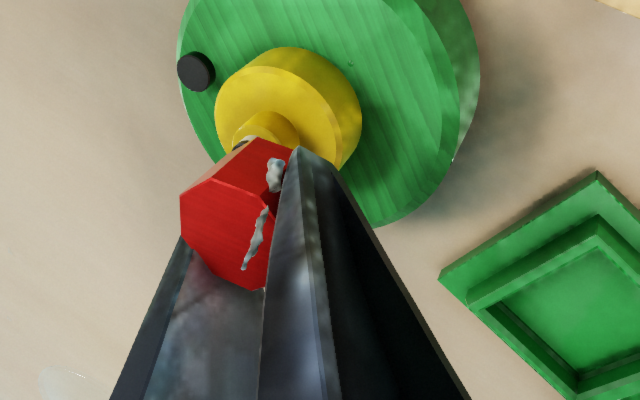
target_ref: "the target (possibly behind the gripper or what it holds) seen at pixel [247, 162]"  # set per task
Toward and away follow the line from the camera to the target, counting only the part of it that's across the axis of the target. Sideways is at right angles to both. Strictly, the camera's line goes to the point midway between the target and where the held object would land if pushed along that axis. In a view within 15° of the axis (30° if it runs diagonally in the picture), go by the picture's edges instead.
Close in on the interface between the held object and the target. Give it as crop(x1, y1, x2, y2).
crop(140, 60, 410, 330)
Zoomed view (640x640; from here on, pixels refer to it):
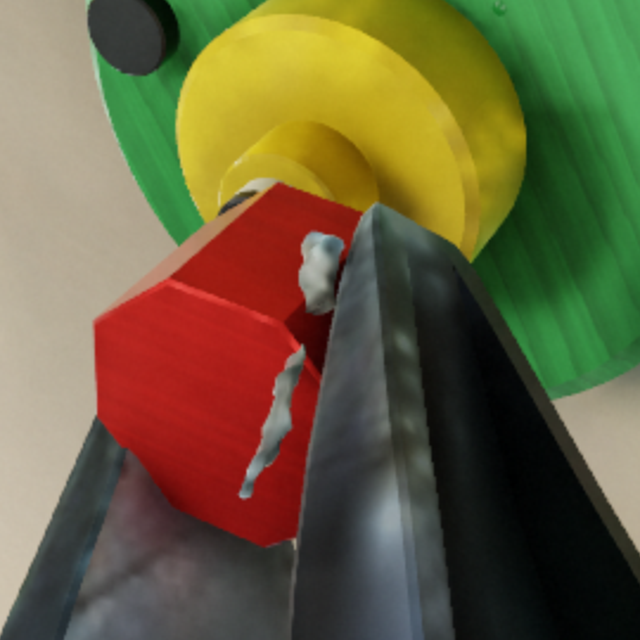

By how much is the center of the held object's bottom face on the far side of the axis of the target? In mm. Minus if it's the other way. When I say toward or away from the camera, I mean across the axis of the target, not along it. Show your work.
Leading end at x=323, y=311, target at x=255, y=242
Gap along the axis ≈ 8.9 mm
Pushed straight on, it lands at x=374, y=252
Its miss has a component of 75.1 px to the near side
Scale that way ≈ 9.23 px/mm
Offset = 75.1 / 9.23 = 8.1 mm
So: -8.1

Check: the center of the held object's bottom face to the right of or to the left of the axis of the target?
Right

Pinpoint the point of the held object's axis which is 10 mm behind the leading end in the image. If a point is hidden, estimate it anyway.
x=254, y=384

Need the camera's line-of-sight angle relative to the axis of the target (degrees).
44°

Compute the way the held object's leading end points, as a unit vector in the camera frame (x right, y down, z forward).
[0.42, -0.51, 0.75]

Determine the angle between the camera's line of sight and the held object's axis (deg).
44°

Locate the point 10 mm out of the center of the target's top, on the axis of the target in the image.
x=191, y=305

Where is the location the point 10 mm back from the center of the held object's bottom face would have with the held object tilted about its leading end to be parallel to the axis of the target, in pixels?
x=256, y=386
